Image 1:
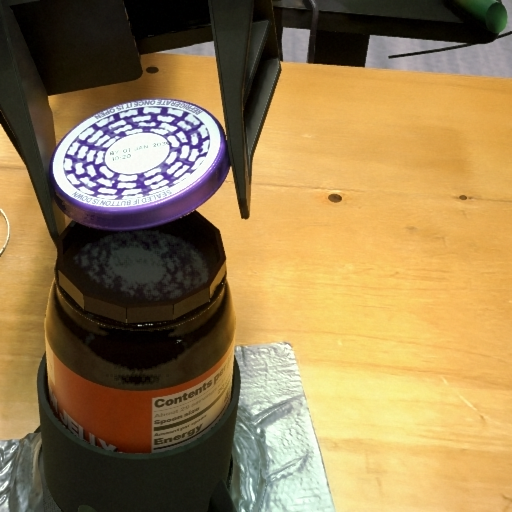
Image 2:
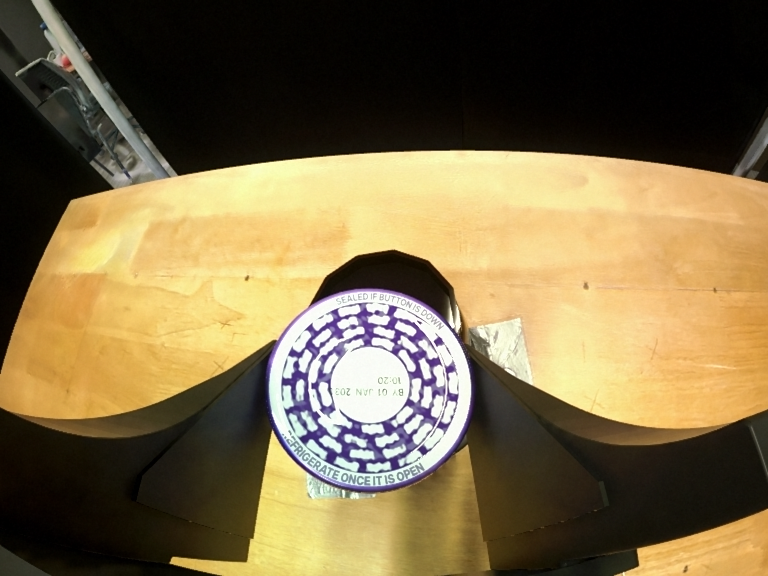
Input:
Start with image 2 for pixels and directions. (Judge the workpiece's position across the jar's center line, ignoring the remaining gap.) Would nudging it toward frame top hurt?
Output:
No
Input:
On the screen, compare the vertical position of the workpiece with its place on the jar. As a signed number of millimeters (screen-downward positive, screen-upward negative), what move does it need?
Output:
-30.4 mm
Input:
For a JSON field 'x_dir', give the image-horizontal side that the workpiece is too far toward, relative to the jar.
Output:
left
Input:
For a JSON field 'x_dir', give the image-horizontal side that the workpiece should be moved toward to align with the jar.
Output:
right
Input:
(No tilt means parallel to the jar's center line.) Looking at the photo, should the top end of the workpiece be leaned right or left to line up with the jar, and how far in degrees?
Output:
Left, 13°
